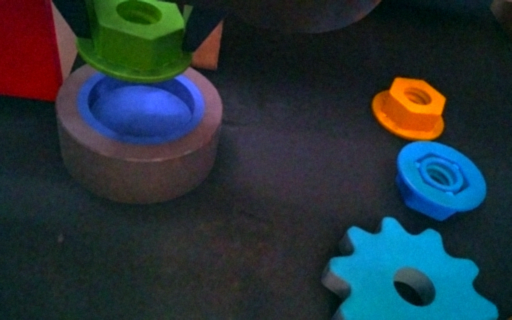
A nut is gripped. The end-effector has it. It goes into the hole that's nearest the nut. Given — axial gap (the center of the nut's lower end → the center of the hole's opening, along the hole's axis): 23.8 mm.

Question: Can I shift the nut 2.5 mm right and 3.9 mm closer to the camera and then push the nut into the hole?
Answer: Not yet. That move goes the wrong way. Tilt the nut's top 4° left, pivoting on its lower end. Shift the nut 2.5 mm right and 3.9 mm farther from the camera. Then guide it straight in.

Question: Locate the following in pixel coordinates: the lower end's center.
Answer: [135, 48]

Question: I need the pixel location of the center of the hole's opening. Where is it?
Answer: [142, 100]

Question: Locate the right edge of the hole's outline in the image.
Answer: [194, 103]

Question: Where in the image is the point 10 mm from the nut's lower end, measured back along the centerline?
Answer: [138, 19]

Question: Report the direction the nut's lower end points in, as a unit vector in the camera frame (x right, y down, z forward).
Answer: [-0.25, 0.68, 0.68]

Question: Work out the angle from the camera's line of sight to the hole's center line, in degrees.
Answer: 50

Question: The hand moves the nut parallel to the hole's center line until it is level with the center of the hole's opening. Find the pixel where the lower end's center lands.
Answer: [134, 107]

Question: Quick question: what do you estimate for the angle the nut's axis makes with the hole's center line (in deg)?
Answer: 4
